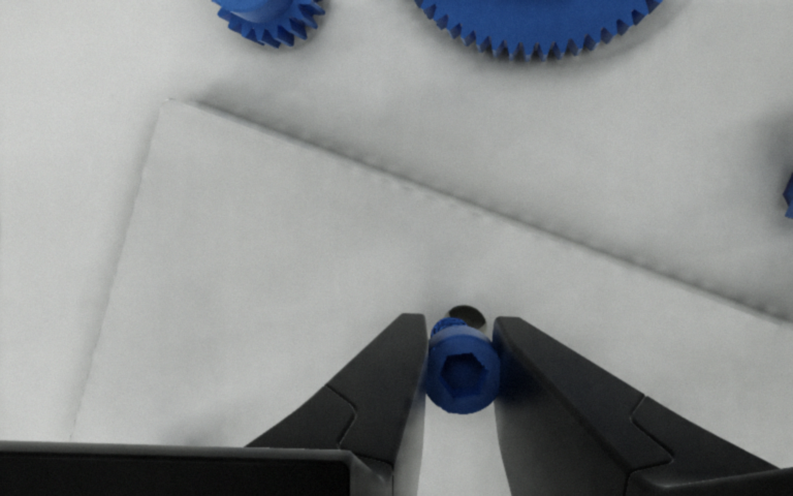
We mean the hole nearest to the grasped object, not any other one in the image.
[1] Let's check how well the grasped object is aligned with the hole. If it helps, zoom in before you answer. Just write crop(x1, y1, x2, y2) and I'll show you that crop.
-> crop(380, 270, 520, 410)
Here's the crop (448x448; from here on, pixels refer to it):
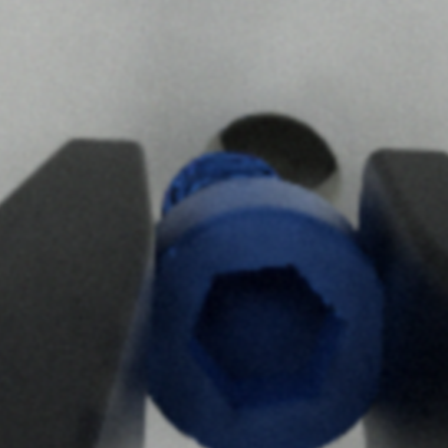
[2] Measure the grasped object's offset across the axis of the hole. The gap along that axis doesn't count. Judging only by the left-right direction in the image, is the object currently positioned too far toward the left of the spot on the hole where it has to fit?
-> Yes
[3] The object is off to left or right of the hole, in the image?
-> Left
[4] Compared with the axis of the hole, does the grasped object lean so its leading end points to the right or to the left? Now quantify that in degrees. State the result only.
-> left, 8°
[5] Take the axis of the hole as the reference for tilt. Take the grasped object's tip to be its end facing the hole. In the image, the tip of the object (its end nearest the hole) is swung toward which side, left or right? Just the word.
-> left
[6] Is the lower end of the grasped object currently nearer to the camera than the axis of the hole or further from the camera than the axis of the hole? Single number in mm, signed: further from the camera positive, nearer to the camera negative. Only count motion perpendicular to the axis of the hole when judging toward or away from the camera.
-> 2
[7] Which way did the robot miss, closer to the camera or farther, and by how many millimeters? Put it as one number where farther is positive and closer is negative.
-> +2 mm
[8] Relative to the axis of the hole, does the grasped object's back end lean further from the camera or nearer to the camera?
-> nearer
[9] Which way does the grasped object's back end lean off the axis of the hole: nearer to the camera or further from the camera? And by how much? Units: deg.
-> nearer, 6°
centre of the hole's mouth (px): [268, 184]
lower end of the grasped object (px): [226, 213]
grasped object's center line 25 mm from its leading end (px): [263, 319]
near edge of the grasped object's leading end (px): [245, 150]
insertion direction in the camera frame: [0.18, -0.14, 0.97]
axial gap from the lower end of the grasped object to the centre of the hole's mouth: 2 mm
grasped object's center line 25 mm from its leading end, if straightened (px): [178, 347]
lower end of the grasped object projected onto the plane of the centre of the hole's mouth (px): [229, 205]
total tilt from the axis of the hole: 10°
